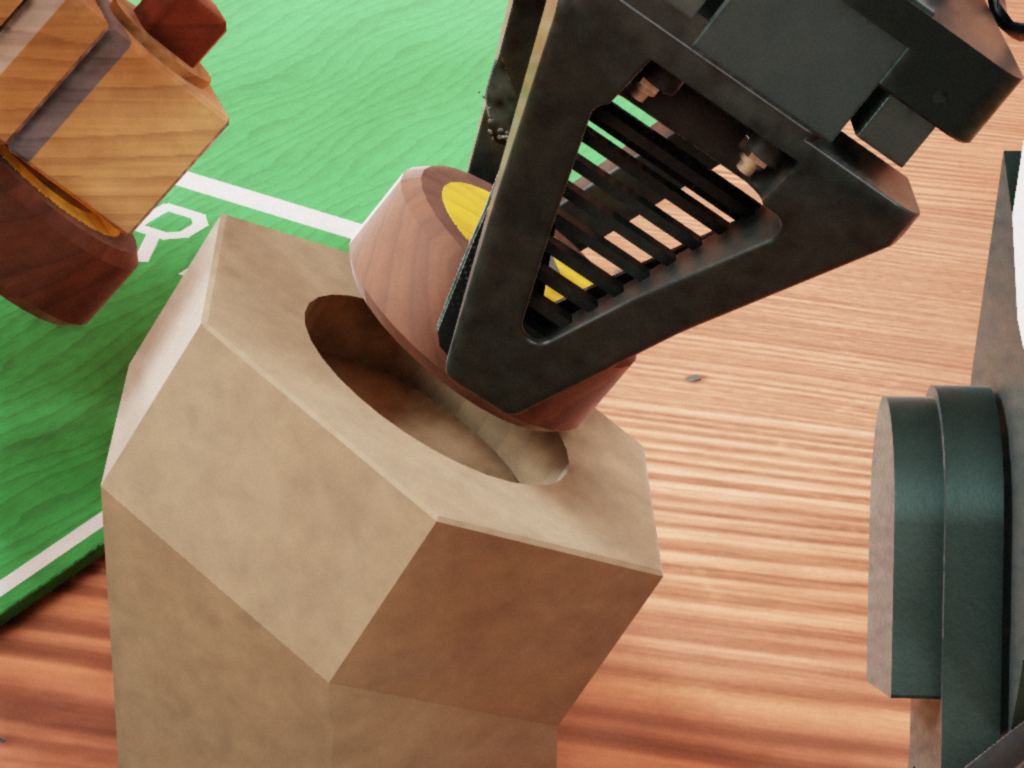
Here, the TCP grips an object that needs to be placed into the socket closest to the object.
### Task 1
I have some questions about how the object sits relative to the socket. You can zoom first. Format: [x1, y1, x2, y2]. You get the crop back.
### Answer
[160, 170, 630, 640]
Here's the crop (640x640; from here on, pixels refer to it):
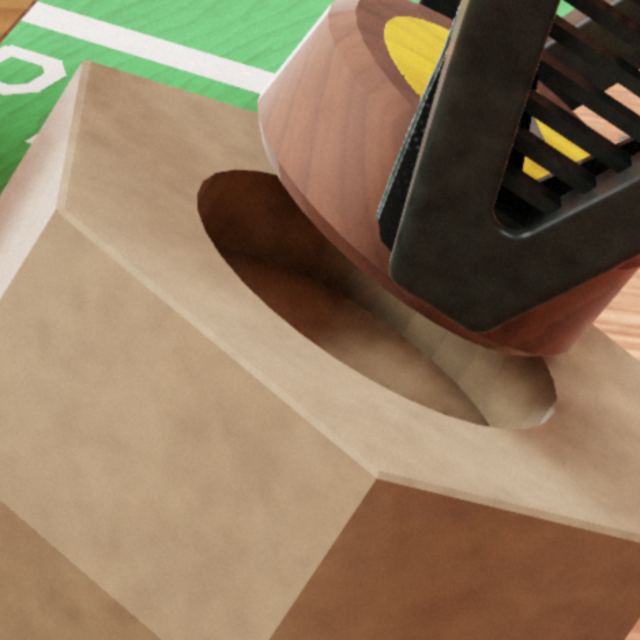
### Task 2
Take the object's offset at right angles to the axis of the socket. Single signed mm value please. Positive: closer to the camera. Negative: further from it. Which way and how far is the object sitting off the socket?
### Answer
-17.6
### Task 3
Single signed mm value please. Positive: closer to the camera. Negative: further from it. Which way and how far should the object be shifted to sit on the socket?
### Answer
17.6
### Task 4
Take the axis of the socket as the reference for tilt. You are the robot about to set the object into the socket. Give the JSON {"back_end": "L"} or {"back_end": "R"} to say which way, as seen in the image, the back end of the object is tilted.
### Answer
{"back_end": "R"}
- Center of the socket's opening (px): (378, 296)
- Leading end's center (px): (407, 230)
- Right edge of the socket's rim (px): (554, 411)
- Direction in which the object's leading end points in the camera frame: [-0.61, 0.73, 0.32]
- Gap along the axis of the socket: 3.4 mm
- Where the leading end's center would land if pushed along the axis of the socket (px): (394, 251)
